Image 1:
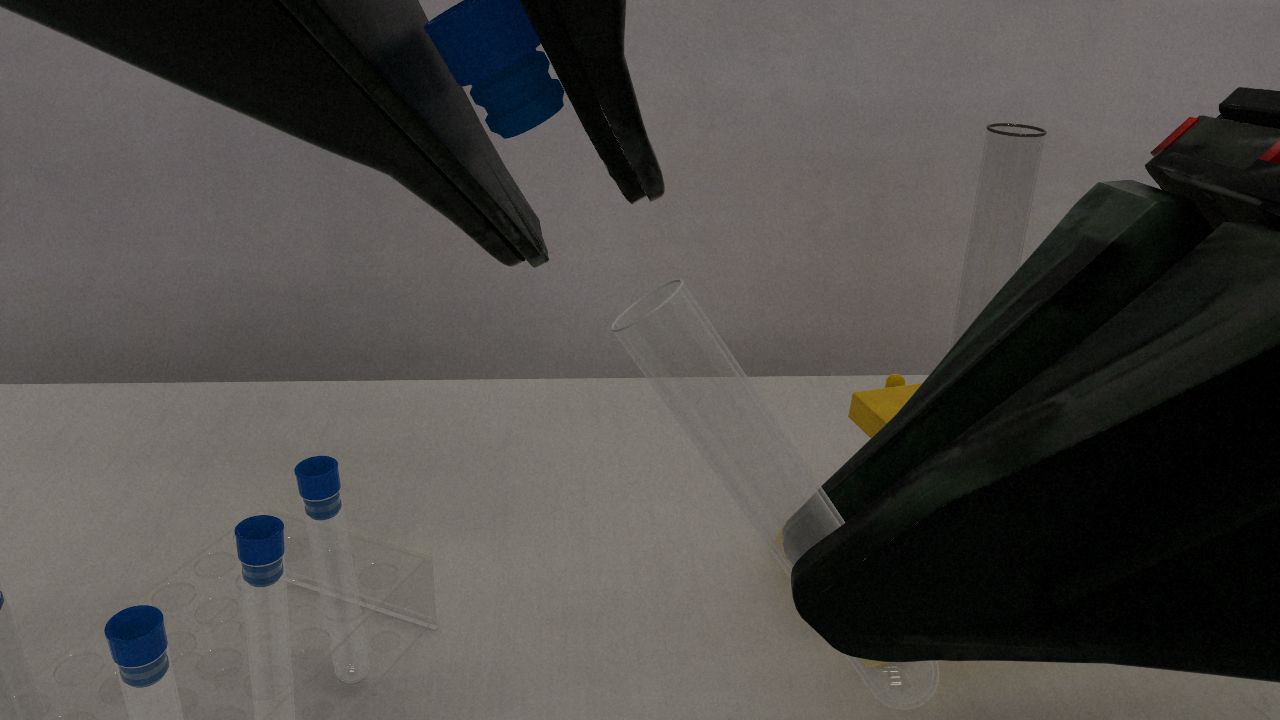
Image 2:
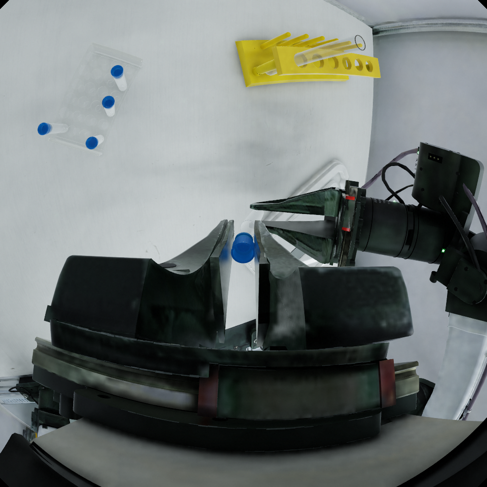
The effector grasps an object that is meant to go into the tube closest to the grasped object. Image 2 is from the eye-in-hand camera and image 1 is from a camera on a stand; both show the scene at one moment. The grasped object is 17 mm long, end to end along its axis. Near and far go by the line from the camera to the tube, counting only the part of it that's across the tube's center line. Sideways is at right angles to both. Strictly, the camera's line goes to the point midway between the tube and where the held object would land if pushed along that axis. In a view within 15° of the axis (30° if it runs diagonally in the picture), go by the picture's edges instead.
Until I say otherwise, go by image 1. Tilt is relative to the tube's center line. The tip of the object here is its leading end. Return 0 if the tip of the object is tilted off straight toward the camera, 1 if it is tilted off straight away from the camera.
1
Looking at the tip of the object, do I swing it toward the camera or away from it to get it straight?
Toward
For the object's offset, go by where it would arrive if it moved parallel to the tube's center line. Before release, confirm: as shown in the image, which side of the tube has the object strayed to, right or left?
Right
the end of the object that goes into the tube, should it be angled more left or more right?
right
